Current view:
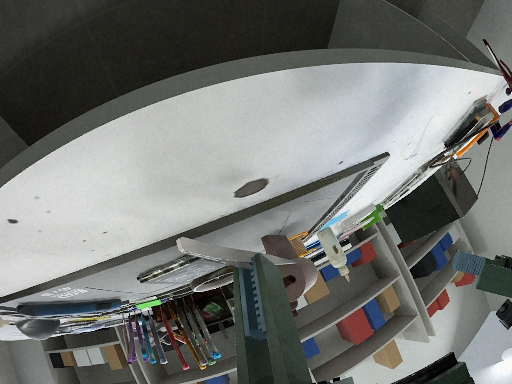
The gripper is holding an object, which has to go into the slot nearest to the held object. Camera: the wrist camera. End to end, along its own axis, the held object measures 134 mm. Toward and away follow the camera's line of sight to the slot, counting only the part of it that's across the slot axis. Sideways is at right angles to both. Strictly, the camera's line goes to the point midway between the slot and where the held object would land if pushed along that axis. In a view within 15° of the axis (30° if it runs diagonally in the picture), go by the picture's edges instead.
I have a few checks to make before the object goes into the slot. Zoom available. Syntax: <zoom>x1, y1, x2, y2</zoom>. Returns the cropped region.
<zoom>230, 210, 330, 310</zoom>
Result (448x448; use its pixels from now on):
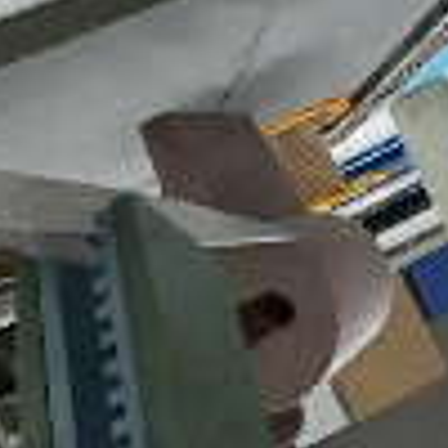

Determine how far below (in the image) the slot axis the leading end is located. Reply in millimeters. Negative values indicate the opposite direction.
-11.4

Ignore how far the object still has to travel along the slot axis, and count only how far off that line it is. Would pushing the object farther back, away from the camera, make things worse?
No

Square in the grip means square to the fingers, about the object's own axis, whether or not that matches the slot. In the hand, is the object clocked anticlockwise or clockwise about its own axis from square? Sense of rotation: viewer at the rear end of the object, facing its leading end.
anticlockwise

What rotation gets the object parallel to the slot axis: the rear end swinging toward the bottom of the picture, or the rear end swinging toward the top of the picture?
down

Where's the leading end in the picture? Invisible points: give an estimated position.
(263, 258)

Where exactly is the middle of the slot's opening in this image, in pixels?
(248, 325)

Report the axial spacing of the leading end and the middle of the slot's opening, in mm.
4.3

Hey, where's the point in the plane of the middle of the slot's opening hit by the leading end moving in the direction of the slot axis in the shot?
(269, 256)

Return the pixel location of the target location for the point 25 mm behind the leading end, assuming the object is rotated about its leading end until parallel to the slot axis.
(218, 276)
